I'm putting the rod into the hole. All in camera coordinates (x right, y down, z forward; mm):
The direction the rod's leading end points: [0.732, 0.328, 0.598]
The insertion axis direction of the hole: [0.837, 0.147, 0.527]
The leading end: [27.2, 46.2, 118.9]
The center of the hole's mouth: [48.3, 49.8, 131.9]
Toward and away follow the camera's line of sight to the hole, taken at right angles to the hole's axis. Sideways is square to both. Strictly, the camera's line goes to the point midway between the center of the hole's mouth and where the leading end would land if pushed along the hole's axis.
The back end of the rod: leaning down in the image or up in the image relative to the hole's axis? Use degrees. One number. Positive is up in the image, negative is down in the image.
7.6
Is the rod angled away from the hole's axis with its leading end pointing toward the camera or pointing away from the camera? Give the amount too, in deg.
10.1° away
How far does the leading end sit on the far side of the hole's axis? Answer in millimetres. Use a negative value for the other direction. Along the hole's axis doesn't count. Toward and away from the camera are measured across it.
0.2
